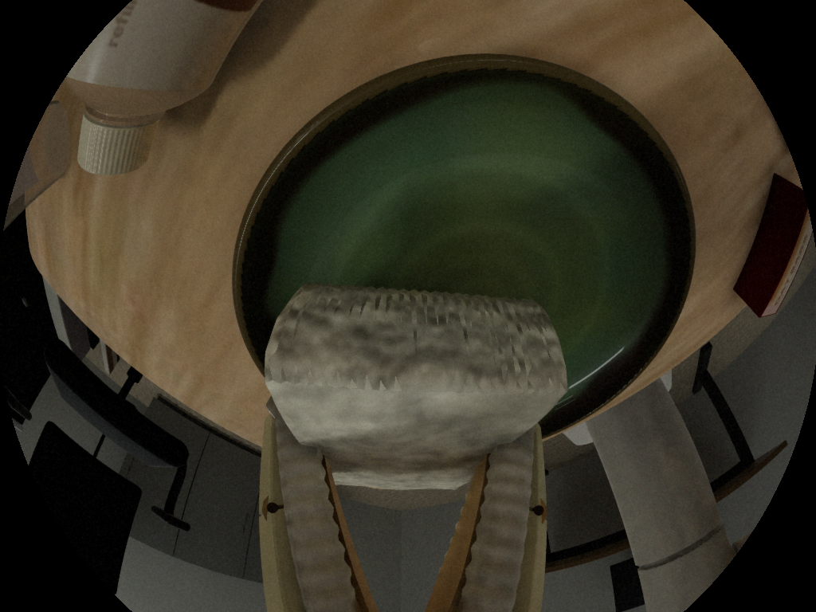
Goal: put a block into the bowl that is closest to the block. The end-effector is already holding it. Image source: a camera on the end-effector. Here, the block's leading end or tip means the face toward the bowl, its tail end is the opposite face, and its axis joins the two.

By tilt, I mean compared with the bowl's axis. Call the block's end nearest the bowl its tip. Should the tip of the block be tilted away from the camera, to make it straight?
Yes
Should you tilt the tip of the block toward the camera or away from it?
away
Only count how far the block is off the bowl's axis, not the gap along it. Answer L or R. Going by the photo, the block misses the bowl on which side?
L
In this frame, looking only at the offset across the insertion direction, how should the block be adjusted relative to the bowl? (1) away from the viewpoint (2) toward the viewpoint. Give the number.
2
